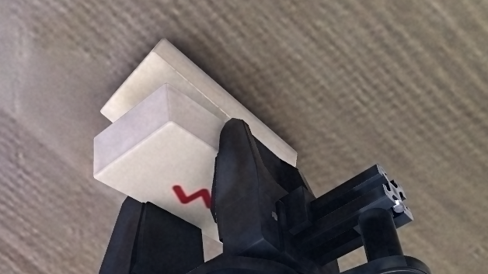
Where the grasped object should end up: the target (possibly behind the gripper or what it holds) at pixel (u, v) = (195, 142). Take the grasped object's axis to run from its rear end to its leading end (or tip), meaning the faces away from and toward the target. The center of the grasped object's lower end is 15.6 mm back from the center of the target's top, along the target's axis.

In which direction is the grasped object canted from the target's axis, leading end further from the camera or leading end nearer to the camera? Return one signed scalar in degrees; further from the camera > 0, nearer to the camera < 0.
-15

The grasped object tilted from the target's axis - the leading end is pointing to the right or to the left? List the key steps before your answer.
Leading end at (201,156)
10 mm back along its center line: (205,182)
If it were straight, that would be at (194,172)
The difference has a component of 13.6 px to the right
At about 3.48 px/mm, that's 13.6 / 3.48 = 3.9 mm
Its rear end leans asin(3.9 / 10) = 23° that way, so its leading end points to the left
Answer: Left

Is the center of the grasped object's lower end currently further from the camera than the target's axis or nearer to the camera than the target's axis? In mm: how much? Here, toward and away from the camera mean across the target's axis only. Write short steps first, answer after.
Leading end at (201,156), target at (195,142)
Gap along the axis ≈ 15.6 mm
Pushed straight on, it lands at (210,133)
Its miss has a component of 14.4 px nearer to the camera
Scale that way ≈ 2.7 px/mm
Offset = 14.4 / 2.7 = 5.3 mm
Answer: 5.3 mm nearer

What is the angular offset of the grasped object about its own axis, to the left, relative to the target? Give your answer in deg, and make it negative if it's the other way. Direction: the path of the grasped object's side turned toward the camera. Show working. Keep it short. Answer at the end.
Across its leading end, its midline runs from (166,179) to (239,131)
Matched to the target, that would run from (171,181) to (233,128)
So it's rolled about 9° to the right
Answer: -9

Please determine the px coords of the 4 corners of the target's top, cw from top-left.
(151,48), (297,174), (233,226), (97,112)

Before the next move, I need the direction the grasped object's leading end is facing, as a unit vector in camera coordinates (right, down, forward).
[-0.06, -0.77, 0.64]

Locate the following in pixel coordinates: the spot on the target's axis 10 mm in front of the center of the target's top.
(188,157)

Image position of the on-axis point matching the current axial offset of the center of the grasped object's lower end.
(185,165)
